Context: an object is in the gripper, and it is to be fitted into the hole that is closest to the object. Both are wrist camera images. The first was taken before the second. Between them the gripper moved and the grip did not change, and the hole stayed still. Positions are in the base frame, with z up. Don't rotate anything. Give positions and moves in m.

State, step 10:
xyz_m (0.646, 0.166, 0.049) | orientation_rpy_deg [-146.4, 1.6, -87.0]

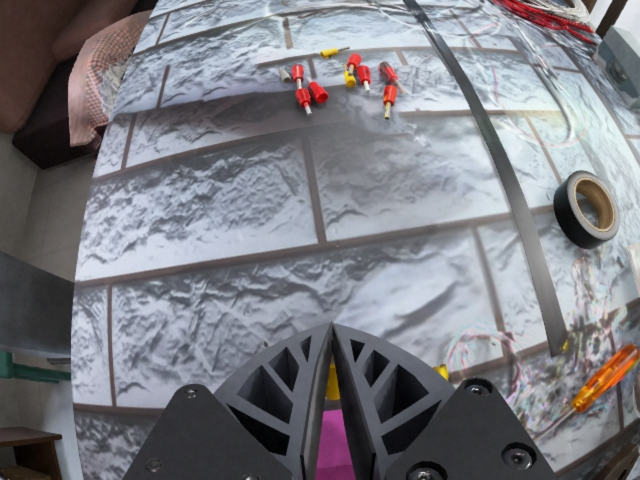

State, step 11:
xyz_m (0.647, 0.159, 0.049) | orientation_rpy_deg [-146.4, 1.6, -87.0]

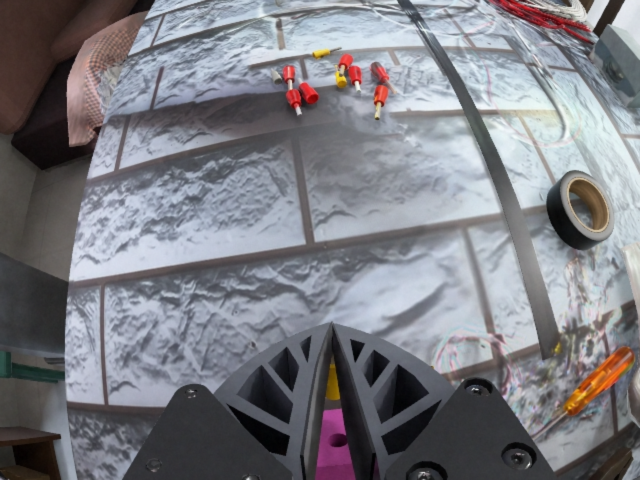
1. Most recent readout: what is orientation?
[-146.4, 1.6, -87.0]
